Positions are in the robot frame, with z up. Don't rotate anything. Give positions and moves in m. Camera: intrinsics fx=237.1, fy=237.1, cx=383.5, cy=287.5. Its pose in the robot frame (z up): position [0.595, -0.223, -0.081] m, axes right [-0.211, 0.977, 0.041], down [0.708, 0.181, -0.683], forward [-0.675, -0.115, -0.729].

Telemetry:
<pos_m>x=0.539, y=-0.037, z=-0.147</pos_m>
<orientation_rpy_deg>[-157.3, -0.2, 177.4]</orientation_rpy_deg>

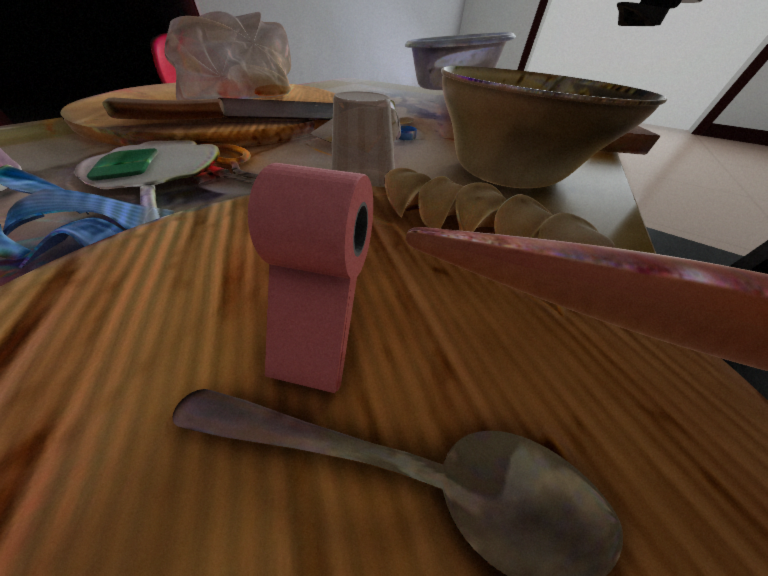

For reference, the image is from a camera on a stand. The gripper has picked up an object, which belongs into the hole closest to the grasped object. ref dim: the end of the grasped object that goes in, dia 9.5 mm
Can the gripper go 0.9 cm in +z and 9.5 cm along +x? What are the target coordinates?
x=0.634, y=-0.037, z=-0.138
